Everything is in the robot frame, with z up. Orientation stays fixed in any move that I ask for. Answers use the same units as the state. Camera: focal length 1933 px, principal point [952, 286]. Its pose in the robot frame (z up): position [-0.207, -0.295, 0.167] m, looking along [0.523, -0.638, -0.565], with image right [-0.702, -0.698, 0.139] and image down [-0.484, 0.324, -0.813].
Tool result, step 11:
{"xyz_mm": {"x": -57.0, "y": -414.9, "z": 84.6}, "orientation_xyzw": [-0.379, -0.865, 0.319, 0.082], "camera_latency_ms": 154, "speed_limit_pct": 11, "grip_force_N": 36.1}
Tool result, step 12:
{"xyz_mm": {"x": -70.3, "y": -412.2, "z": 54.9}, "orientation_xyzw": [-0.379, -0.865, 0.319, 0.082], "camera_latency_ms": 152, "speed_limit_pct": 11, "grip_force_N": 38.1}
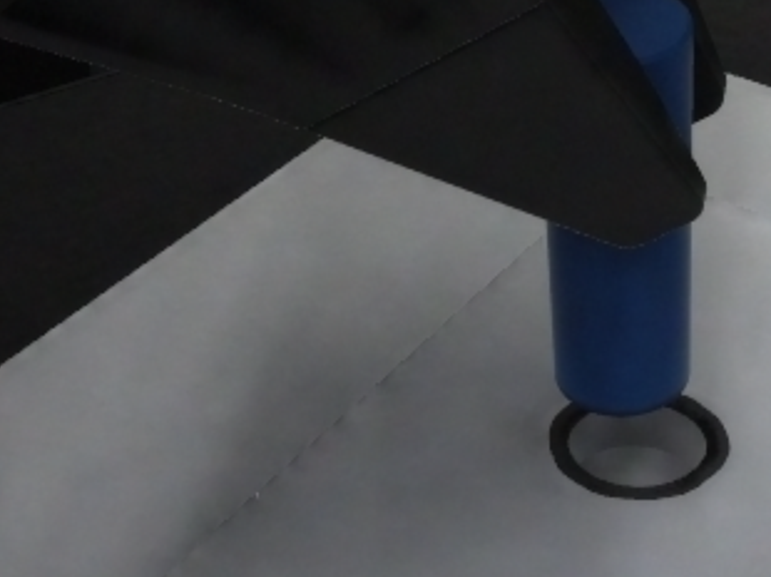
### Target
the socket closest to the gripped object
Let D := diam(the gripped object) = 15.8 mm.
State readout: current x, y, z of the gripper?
{"x": -70.3, "y": -412.2, "z": 54.9}
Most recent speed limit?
11%
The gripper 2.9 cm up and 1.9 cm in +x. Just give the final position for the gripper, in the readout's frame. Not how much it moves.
{"x": -51.3, "y": -412.2, "z": 83.9}
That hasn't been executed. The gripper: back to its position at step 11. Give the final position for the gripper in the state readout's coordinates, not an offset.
{"x": -57.0, "y": -414.9, "z": 84.6}
